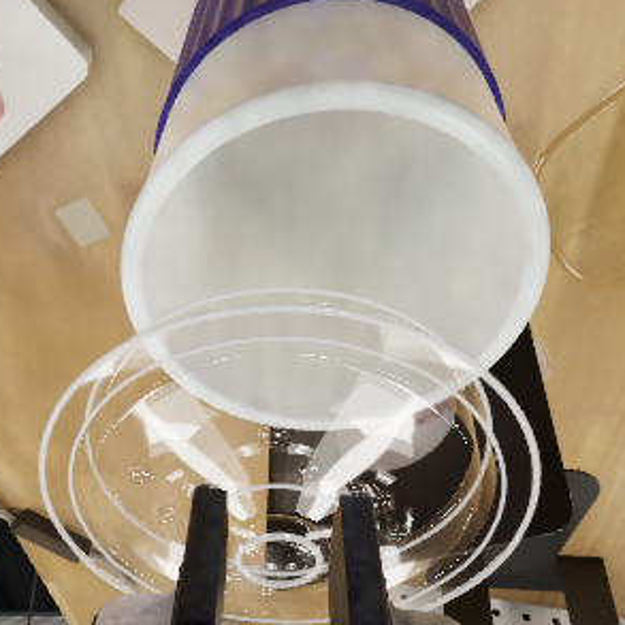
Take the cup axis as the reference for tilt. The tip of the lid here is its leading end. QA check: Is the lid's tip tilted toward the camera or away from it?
The tip is tilted 5° away from the camera.

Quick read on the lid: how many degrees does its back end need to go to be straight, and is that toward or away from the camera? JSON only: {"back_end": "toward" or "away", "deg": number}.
{"back_end": "away", "deg": 5}

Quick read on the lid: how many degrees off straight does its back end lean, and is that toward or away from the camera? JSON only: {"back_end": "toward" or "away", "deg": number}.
{"back_end": "toward", "deg": 5}

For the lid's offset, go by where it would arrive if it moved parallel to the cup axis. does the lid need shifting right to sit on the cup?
yes

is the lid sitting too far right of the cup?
no

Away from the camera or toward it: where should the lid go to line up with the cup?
Toward it
